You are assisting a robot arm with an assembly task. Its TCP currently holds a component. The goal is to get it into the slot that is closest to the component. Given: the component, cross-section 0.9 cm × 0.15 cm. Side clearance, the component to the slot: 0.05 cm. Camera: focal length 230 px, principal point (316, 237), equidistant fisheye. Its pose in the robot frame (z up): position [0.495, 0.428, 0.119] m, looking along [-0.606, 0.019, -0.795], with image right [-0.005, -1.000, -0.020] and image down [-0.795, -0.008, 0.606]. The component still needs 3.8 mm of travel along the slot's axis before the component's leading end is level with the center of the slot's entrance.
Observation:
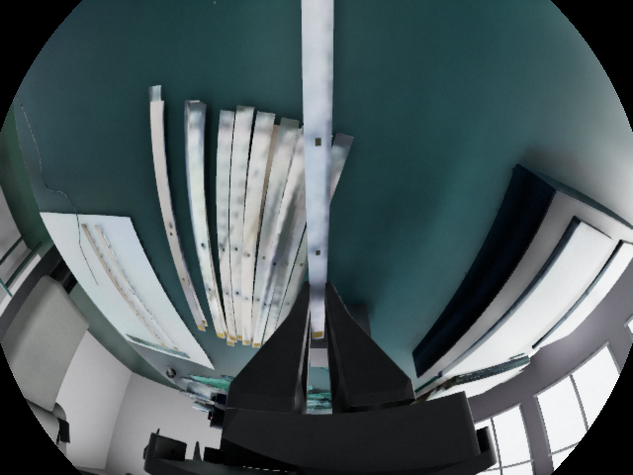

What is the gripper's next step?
Tilt the component's tail end 3° away from the camera, pivoting on its leading end. Twist it 9° clockwise, as seen from its tail end. Shift the component 3.8 mm right. Then guide it straight in.

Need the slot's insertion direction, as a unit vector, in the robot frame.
[-1.00, 0.00, 0.00]

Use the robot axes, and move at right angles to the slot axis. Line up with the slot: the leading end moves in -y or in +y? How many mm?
-y, 3.8 mm

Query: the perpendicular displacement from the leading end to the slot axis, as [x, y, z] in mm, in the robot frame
[0.0, -3.8, 0.1]
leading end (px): (317, 338)
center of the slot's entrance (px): (322, 340)
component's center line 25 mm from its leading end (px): (317, 323)
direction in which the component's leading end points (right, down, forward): [0.00, 0.76, 0.65]
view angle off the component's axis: 24°
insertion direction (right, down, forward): [0.00, 0.80, 0.61]
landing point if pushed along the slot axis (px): (317, 340)
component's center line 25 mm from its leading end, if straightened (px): (317, 321)
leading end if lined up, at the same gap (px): (322, 338)
